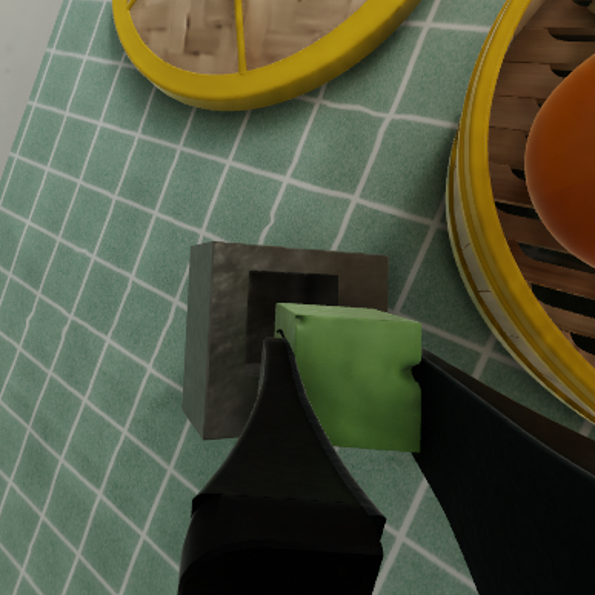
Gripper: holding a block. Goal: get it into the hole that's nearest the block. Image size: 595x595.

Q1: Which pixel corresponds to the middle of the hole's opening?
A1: [294, 323]

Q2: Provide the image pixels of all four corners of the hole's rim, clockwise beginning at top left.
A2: [248, 269], [339, 274], [337, 374], [244, 378]

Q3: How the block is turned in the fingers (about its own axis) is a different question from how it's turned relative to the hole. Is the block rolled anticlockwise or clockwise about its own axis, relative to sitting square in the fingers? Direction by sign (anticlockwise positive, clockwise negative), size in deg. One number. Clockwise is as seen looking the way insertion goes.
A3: -1

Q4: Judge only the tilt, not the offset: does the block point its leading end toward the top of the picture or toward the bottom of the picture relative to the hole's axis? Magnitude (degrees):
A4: up, 6 degrees

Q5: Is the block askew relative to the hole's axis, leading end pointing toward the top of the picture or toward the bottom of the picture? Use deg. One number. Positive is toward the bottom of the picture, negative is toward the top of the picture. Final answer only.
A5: -6

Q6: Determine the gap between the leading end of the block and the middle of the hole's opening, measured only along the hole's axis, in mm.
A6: 8.2 mm

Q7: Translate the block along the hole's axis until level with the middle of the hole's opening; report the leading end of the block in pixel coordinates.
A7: [309, 350]

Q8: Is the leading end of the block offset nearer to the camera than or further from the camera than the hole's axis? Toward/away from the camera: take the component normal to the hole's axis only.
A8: further

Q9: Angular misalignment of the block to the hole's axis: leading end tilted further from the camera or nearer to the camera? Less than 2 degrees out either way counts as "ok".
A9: further

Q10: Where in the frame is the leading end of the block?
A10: [322, 355]
